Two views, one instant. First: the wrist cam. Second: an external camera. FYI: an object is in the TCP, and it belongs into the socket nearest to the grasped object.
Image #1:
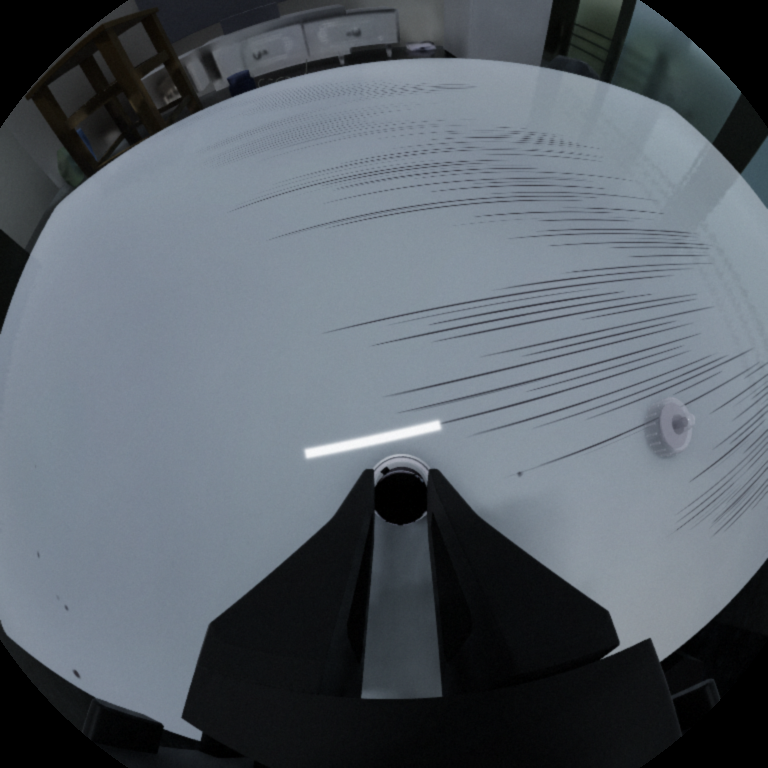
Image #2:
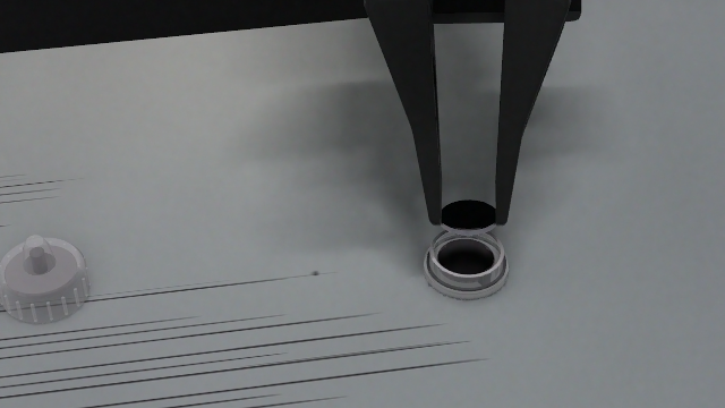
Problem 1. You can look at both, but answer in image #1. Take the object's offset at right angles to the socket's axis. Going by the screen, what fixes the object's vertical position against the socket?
Bring it higher
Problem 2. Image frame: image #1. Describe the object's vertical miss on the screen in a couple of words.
Too far down
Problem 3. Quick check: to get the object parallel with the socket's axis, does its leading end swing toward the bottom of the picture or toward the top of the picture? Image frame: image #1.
Down
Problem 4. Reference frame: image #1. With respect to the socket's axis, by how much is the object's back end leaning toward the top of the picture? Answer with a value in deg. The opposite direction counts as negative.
-12
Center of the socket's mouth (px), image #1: (401, 489)
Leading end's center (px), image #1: (400, 497)
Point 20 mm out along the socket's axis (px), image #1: (400, 491)
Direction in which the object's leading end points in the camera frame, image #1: [0.02, 0.10, 0.99]
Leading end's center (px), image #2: (468, 222)
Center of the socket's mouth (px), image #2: (466, 251)
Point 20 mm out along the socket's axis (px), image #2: (469, 207)
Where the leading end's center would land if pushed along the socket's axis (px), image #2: (467, 246)
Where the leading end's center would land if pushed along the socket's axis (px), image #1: (401, 495)
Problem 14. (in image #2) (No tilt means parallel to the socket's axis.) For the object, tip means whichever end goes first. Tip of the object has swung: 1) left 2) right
2
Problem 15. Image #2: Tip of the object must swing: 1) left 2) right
1
